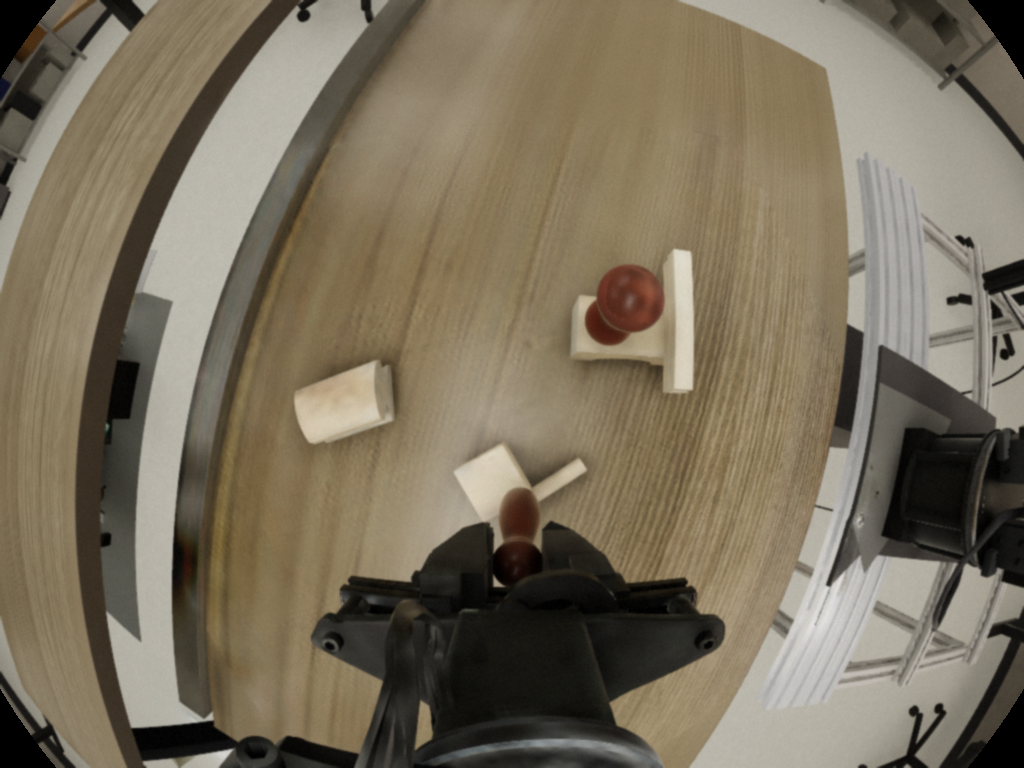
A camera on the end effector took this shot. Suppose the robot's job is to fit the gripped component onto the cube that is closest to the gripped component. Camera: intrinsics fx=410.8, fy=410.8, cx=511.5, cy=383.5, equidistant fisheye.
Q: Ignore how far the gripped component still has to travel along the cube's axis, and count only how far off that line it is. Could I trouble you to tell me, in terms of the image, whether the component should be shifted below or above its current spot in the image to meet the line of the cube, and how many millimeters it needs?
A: Above, 8.7 mm

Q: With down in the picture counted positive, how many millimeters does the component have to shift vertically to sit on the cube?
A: -8.7 mm

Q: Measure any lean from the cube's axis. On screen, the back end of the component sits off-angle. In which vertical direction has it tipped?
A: Down

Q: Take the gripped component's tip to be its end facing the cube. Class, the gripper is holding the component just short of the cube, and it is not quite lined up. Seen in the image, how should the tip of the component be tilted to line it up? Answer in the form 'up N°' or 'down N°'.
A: down 8°

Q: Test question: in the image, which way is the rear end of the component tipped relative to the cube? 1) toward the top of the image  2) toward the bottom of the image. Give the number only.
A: 2

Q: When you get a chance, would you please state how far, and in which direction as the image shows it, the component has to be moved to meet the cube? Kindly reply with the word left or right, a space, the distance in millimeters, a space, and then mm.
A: left 13.6 mm

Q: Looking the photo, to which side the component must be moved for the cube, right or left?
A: Left

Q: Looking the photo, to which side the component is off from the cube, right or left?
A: Right
